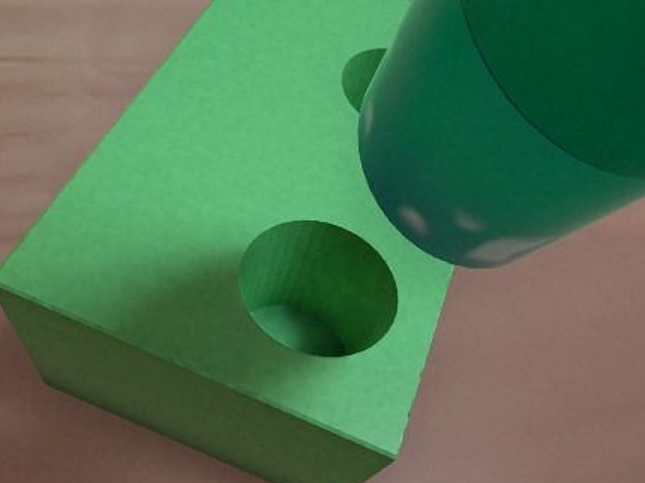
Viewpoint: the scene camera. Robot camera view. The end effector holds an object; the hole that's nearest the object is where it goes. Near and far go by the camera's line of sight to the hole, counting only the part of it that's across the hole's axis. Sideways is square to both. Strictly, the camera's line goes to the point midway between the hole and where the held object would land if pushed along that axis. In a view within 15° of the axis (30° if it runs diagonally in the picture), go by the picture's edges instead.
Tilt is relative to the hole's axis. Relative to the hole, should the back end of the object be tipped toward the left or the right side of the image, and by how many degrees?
Toward the left side, 10 degrees
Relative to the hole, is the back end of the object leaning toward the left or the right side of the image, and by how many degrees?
Toward the right side, 10 degrees
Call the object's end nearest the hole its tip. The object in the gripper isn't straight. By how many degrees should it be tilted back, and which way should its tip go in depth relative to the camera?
14°, tip toward the camera
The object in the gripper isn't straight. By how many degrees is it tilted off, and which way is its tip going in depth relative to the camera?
14°, tip away from the camera
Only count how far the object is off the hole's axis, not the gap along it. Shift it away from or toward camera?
Away
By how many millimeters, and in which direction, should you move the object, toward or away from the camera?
3.5 mm away from the camera
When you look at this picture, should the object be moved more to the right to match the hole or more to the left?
left
